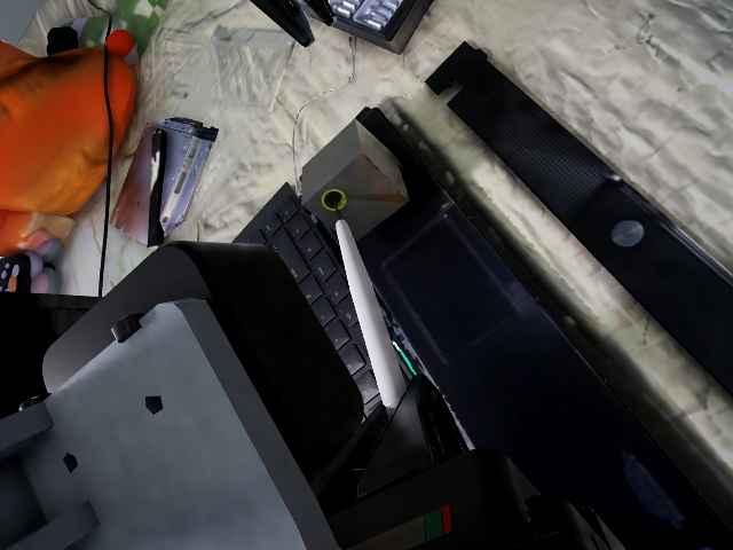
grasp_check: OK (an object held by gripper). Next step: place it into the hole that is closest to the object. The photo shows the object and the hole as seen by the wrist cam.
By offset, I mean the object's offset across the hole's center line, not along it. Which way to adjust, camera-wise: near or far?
Far.
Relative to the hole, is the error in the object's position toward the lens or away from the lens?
Toward the lens
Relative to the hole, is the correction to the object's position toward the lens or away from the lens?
Away from the lens
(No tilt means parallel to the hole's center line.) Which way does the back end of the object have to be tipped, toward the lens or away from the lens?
Toward the lens
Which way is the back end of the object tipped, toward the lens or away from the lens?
Away from the lens
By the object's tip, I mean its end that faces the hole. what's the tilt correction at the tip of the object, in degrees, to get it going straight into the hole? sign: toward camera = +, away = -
-8.6°
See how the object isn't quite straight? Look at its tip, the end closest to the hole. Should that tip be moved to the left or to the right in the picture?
Right
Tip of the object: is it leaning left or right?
Left.
